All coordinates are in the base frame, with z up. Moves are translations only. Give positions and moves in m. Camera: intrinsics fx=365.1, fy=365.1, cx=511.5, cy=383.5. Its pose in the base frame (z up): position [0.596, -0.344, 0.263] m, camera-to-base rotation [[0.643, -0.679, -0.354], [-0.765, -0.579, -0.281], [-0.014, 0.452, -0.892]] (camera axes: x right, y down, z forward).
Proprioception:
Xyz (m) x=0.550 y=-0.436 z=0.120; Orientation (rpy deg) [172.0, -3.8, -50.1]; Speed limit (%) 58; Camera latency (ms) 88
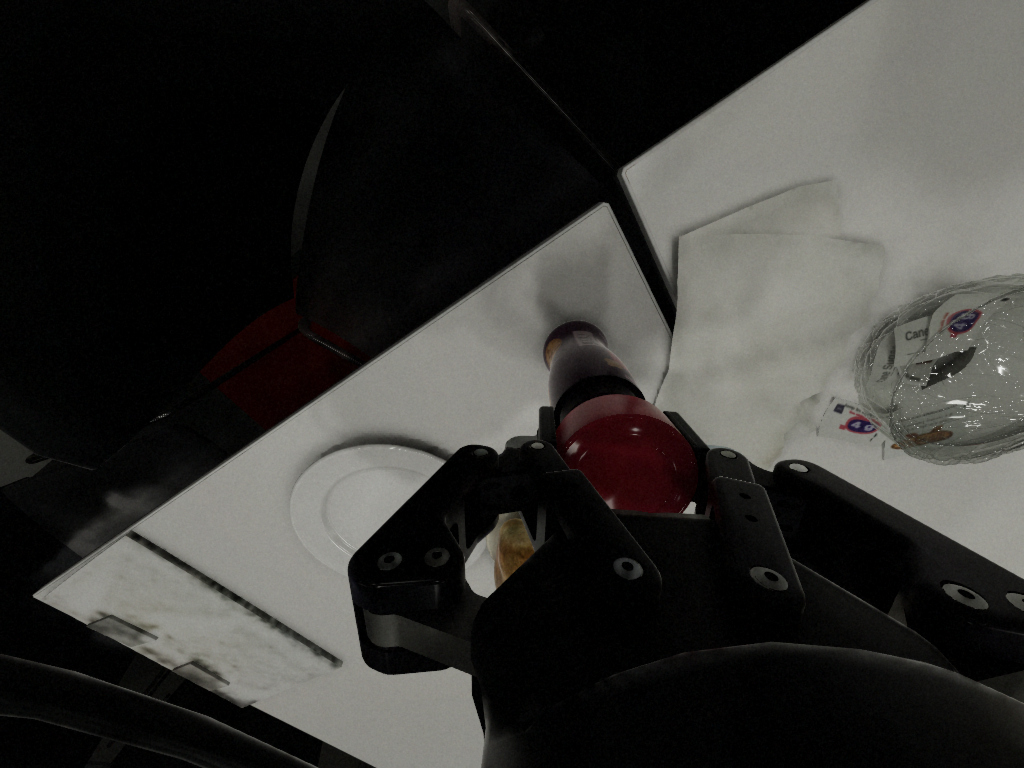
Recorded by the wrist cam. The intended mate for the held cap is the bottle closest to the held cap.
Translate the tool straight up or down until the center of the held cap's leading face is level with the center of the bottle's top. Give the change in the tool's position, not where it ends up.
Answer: x=0.000 y=0.000 z=-0.033
